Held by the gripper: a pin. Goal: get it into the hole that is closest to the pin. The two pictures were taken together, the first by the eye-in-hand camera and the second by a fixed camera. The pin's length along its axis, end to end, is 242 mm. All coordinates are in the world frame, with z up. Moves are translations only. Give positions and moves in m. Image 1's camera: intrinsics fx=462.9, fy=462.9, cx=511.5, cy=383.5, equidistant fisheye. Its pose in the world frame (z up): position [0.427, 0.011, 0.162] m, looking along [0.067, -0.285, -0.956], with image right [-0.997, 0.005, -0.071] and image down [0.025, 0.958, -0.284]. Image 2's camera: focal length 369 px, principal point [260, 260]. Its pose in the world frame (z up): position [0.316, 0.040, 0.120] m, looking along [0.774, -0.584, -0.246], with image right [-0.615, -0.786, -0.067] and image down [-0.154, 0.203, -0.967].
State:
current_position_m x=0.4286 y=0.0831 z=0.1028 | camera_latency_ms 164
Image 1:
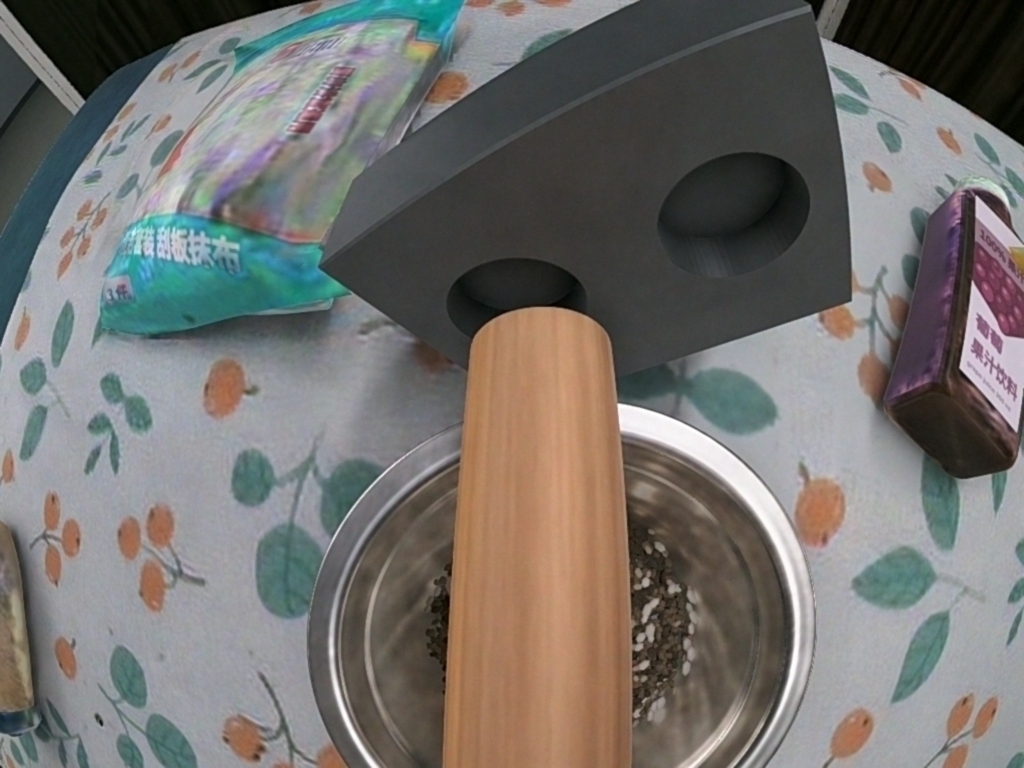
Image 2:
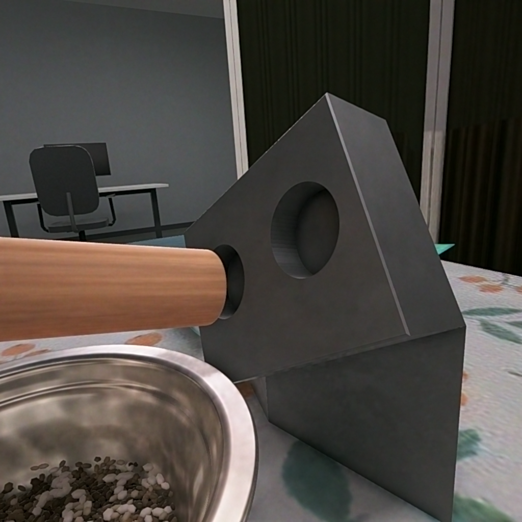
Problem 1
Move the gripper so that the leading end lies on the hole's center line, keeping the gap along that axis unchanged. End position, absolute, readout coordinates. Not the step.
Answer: x=0.4330 y=0.0828 z=0.1040

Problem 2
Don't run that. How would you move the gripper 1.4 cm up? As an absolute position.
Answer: x=0.4286 y=0.0831 z=0.1168
